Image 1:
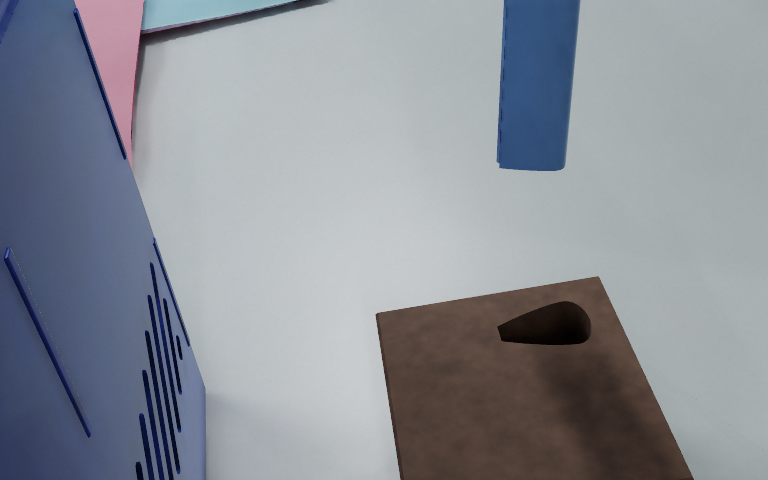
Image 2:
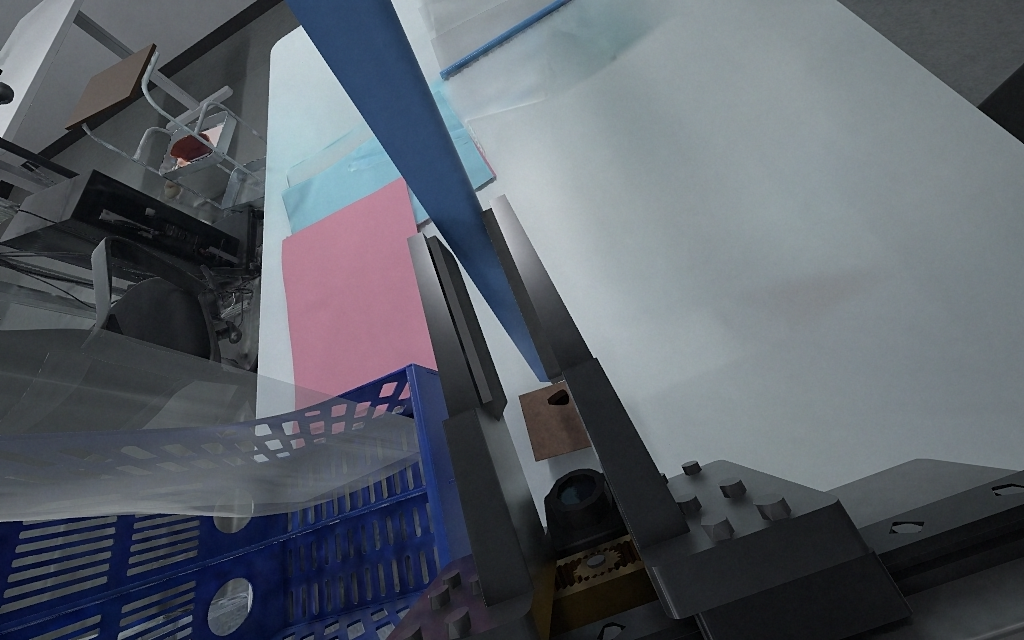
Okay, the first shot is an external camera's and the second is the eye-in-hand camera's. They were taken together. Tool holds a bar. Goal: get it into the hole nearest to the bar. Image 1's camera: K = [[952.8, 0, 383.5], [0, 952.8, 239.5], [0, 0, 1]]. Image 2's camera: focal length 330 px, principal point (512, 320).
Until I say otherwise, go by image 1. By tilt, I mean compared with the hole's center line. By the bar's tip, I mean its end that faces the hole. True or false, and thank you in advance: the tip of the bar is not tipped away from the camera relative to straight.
True
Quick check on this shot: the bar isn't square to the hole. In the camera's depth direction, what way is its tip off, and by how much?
Toward the camera, 4°
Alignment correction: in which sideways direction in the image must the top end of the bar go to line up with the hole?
Left
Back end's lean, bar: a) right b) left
a
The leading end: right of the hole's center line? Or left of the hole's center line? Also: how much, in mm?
left, 1.4 mm
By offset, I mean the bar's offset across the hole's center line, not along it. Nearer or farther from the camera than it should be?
farther
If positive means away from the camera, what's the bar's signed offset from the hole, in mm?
+12.8 mm
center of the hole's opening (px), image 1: (544, 326)
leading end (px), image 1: (531, 162)
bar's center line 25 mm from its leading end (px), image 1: (540, 35)
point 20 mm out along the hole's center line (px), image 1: (541, 245)
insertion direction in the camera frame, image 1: [0.12, 0.80, 0.59]
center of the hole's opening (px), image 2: (558, 398)
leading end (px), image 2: (547, 377)
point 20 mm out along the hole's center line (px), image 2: (553, 396)
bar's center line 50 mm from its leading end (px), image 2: (537, 359)
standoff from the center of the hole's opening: 29.8 mm
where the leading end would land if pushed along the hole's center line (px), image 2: (555, 383)
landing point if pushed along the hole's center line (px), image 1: (536, 284)
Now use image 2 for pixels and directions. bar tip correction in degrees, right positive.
5
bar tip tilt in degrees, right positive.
-5
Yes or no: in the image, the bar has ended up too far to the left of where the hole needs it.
Yes
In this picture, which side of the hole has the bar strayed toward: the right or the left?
It has strayed toward the left.
